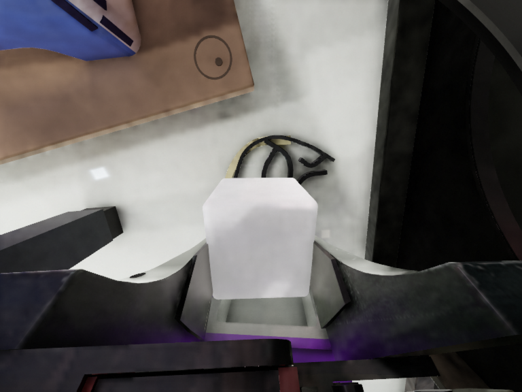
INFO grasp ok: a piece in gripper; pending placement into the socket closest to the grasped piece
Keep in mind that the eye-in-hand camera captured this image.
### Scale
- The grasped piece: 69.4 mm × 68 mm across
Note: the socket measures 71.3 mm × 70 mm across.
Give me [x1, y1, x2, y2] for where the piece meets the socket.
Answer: [160, 150, 390, 380]
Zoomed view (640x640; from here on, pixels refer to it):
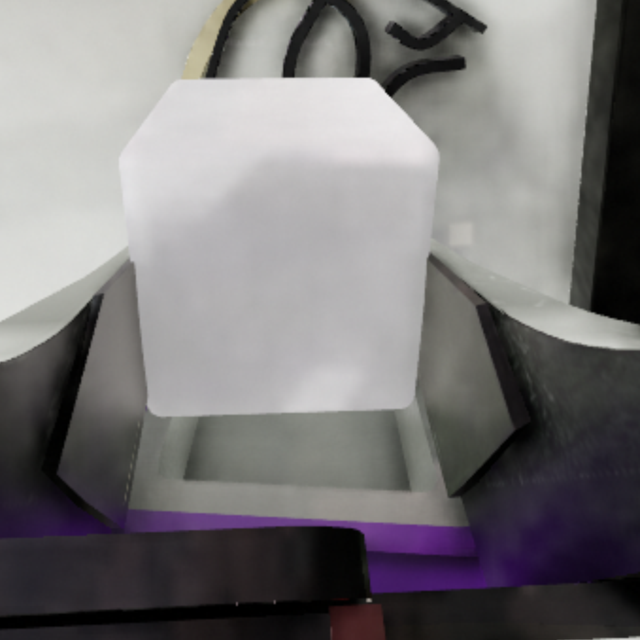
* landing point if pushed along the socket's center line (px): (278, 366)
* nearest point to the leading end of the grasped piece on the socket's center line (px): (298, 340)
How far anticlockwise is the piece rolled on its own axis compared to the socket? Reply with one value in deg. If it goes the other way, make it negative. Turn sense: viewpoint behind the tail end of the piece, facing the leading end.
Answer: 5
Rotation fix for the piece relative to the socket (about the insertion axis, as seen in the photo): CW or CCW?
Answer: CW
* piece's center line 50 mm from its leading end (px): (277, 183)
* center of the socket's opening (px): (297, 379)
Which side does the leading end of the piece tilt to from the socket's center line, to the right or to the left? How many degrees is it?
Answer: 0 degrees
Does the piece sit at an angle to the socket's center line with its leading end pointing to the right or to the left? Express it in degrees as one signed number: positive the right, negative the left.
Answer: 0
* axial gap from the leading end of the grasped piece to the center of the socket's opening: 15 mm
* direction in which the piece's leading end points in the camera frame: [0.00, 0.95, 0.32]
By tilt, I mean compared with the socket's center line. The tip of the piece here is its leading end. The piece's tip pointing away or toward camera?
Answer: away
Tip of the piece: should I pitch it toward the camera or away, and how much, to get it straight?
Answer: Toward, 3°
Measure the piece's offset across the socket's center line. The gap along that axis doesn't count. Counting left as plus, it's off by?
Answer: 6 mm
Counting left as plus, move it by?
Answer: -6 mm
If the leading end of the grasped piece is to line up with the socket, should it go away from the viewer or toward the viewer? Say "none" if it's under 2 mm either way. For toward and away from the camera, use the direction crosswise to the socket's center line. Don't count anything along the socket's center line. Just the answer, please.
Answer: toward
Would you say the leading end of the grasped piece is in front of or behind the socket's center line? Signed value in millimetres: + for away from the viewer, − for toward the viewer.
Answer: 6
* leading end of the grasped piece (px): (278, 328)
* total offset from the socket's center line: 8 mm
